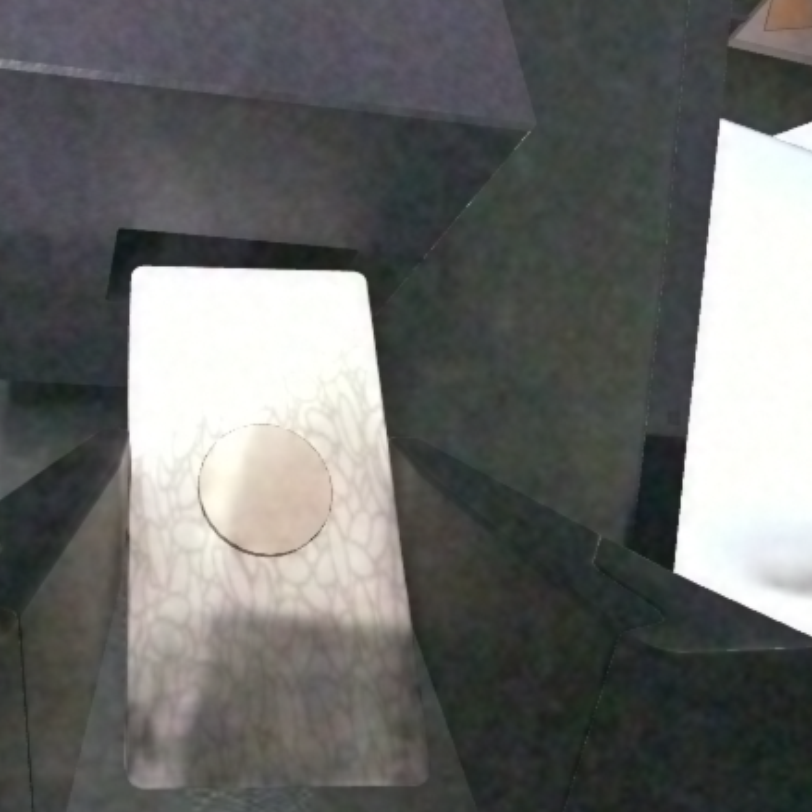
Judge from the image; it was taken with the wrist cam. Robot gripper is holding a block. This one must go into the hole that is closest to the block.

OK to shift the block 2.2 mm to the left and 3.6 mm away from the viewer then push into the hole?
Not yet. That move goes the wrong way. Turn the block 5.4° clockwise, as seen from its rear end. Shift the block 2.2 mm to the left and 3.6 mm toward the viewer. Then slide it straight in.

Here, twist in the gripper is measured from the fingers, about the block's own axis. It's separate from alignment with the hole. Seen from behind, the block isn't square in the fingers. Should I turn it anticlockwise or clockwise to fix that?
anticlockwise

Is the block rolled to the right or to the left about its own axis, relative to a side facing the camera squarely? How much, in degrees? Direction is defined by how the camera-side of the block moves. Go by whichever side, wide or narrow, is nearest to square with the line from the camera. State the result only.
10.2° right

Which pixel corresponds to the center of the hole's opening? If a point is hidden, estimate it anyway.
(225,276)

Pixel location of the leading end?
(240,299)

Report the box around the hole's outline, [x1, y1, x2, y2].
[105, 227, 360, 316]

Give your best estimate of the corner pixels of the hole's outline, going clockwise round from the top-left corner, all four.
(118,227), (360,249), (314,316), (105,300)

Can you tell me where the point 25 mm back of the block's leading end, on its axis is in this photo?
(247,442)

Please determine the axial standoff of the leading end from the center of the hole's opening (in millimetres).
2.4

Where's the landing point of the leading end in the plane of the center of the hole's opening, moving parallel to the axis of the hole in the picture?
(239,287)

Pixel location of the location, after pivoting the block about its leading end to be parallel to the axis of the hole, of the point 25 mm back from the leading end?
(248,441)

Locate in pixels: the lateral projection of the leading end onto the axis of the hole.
(226,289)
